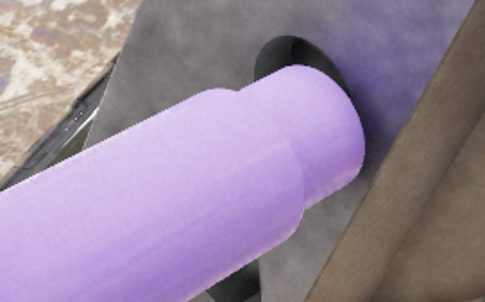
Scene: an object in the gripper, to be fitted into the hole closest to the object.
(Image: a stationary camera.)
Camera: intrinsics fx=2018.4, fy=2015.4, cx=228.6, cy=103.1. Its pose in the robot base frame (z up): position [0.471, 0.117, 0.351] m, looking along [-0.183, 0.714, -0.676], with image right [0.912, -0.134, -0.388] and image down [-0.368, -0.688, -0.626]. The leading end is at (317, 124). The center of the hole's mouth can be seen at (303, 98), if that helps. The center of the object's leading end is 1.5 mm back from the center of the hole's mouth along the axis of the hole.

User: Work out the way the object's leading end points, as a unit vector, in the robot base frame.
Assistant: [0.65, 0.60, -0.46]
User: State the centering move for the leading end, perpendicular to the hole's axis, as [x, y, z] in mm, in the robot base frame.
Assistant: [-2.0, 4.5, 3.2]
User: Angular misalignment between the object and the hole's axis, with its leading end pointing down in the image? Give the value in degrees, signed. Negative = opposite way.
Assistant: 0
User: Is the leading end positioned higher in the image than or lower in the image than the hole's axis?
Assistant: Lower
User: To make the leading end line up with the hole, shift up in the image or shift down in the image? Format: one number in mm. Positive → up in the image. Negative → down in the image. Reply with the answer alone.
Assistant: 6
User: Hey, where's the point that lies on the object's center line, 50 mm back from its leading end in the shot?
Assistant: (127, 230)
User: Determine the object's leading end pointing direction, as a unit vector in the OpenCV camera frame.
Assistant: [0.69, -0.37, 0.62]
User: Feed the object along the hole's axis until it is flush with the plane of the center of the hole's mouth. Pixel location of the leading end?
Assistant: (322, 121)
